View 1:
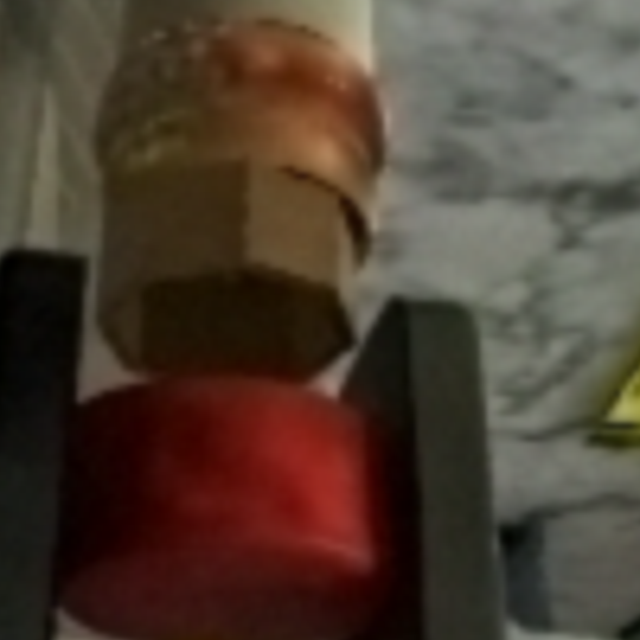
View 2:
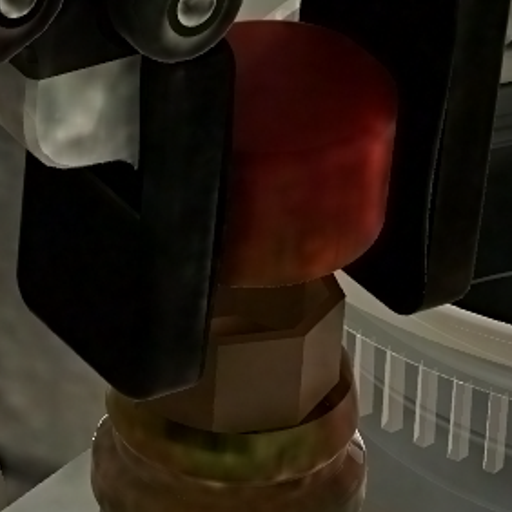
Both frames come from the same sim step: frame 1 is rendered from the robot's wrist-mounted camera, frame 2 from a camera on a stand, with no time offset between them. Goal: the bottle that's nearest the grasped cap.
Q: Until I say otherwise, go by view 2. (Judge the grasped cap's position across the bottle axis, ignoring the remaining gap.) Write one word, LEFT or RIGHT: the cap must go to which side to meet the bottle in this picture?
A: LEFT
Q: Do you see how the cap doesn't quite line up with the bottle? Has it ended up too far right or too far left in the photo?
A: It's ended up too far right.
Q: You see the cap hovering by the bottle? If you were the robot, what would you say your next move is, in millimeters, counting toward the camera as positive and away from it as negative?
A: -2 mm
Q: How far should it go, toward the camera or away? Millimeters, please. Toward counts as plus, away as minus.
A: -2 mm
